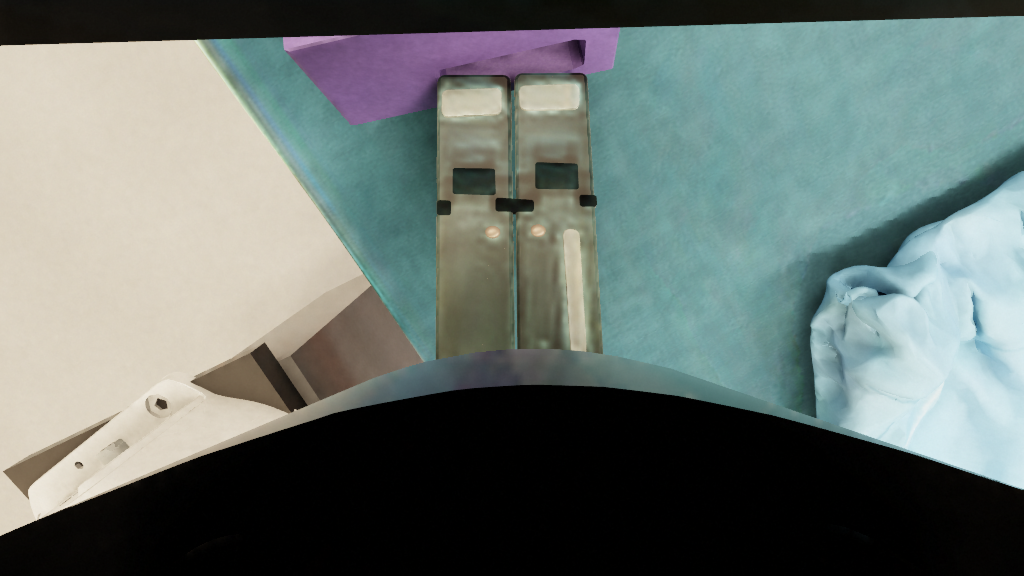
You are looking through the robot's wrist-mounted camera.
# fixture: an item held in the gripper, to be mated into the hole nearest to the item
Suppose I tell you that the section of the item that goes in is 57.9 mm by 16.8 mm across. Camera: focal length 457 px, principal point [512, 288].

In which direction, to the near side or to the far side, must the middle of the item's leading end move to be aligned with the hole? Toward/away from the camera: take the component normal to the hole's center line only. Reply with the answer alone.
Near side
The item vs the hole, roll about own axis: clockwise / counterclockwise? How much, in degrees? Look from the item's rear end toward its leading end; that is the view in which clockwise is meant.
Clockwise, 5°
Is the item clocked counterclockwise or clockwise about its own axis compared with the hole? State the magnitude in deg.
Clockwise, 5°
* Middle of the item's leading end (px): [512, 83]
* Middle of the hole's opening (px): [511, 69]
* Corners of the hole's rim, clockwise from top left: [433, 71], [586, 36], [584, 66], [444, 97]
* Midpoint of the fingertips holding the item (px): [521, 431]
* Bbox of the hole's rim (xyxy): [433, 36, 586, 97]
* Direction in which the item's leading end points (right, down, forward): [-0.01, -0.98, 0.17]
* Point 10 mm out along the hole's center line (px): [515, 91]
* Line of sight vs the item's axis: 56°
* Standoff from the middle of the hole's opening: 5 mm
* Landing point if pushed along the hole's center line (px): [510, 73]
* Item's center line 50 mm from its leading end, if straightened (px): [534, 201]
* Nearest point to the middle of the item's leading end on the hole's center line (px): [513, 79]
